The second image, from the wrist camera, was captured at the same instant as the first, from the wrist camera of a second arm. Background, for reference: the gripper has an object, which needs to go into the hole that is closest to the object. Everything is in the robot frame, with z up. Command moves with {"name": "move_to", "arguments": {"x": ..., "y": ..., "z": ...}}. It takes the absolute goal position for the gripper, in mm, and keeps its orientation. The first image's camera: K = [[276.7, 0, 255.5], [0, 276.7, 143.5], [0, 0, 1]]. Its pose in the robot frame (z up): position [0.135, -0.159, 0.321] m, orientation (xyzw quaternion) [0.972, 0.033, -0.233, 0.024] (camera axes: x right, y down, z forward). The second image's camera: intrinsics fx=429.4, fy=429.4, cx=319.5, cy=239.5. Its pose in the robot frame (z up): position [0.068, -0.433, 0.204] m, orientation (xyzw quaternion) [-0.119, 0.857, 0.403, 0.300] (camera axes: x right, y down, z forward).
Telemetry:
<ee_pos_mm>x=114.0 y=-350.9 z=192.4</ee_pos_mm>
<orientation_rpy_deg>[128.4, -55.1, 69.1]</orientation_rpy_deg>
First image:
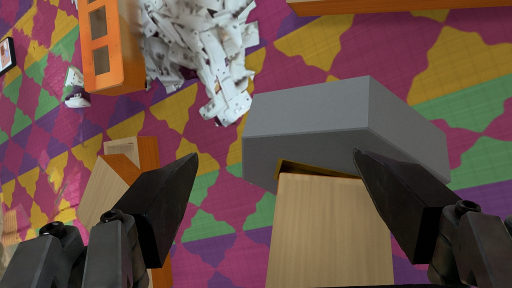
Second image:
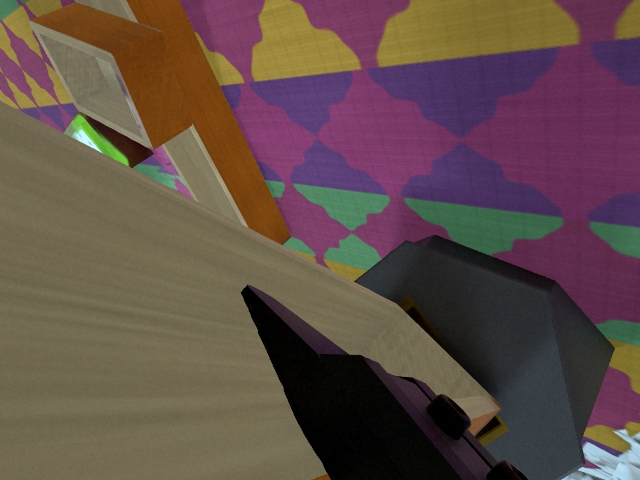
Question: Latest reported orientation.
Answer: [128.4, -55.1, 69.1]
